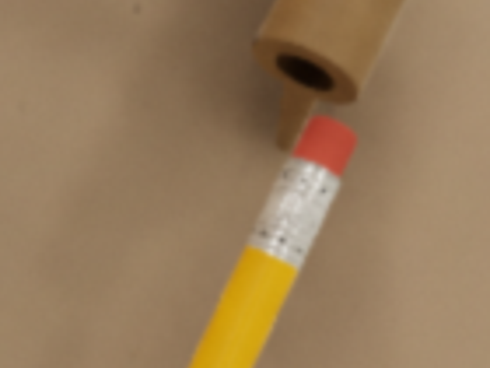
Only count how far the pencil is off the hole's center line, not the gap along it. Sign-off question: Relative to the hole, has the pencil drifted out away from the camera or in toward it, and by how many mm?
In toward the camera, 3.7 mm
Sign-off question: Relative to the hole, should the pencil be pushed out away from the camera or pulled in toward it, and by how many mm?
Out away from the camera, 3.7 mm
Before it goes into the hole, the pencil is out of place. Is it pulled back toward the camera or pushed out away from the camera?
Pulled back
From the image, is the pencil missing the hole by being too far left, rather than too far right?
No
